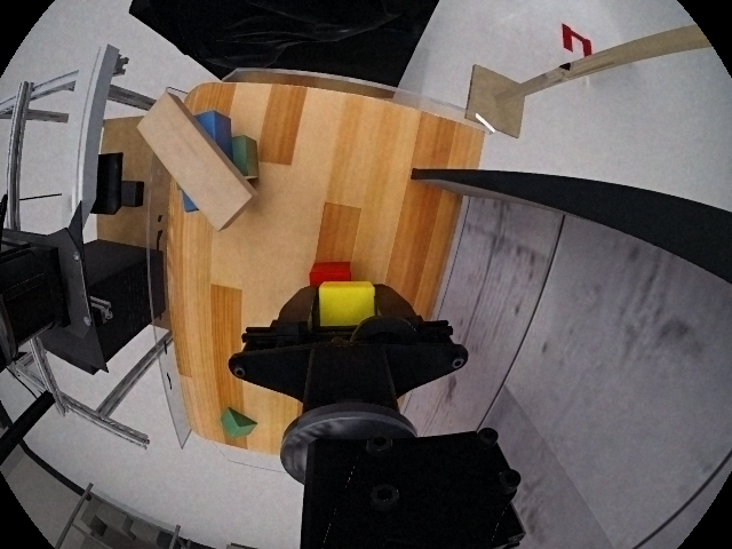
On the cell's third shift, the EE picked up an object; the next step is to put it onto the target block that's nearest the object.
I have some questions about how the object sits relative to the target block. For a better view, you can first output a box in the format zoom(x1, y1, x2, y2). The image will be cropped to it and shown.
zoom(270, 270, 410, 410)
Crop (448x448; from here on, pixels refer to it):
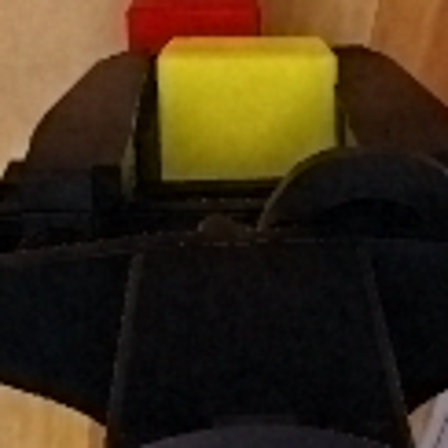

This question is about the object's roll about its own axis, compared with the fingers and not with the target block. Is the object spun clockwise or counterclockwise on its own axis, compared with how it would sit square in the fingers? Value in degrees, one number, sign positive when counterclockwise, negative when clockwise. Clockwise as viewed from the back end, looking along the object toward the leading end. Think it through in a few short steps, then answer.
Across its leading end, its midline runs from (170, 111) to (321, 110)
Square in the fingers, that would run from (170, 113) to (321, 108)
So it's rolled about 2° clockwise
Final answer: -2

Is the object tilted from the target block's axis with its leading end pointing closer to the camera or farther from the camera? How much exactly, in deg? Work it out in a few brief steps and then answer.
If it were straight, the object would be seen about 24° from end-on
It's seen about 10° from end-on
Its back end leans 24 - 10 = 14° closer to the camera, so its leading end points farther from the camera
Final answer: Farther, 14°

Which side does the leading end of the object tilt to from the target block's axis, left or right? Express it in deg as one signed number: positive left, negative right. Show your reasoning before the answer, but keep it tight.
Leading end at (245, 111)
20 mm back along its center line: (247, 130)
If it were straight, that would be at (247, 156)
The difference has a component of 1.0 px left
At about 5.65 px/mm, that's 1.0 / 5.65 = 0.2 mm
Its back end leans asin(0.2 / 20) = 1° that way, so its leading end points right
Final answer: -1

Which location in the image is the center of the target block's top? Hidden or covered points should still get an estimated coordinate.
(195, 70)

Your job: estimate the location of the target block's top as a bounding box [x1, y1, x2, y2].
[124, 5, 264, 131]

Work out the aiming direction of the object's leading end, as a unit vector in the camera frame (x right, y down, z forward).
[-0.08, -0.07, 0.99]

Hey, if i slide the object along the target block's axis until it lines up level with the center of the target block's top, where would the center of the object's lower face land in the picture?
(244, 64)

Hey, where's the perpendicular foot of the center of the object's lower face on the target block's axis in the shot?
(190, 117)

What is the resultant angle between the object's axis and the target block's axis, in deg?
14°
